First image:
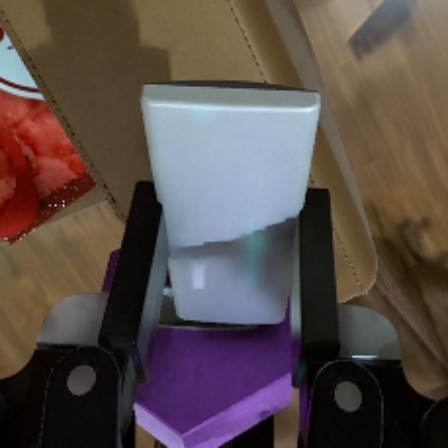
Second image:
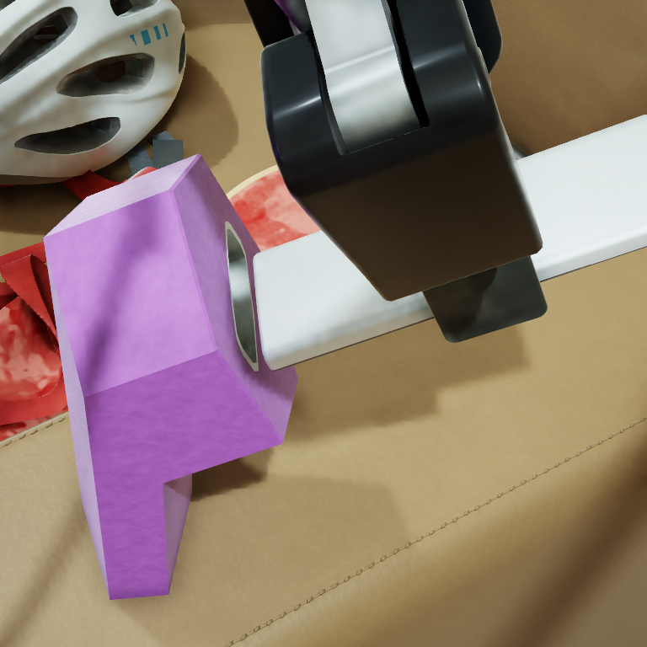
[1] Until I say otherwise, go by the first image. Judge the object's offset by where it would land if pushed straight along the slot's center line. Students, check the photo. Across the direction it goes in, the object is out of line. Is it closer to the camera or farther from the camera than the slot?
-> Closer
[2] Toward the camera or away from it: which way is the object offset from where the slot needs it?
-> Toward
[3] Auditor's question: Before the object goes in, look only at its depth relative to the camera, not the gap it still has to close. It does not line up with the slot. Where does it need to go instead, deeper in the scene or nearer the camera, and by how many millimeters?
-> Deeper in the scene, 5.4 mm
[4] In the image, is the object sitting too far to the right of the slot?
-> Yes
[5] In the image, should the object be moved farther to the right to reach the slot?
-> No
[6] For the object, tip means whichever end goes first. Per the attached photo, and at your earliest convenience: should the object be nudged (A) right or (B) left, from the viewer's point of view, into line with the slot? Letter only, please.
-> B
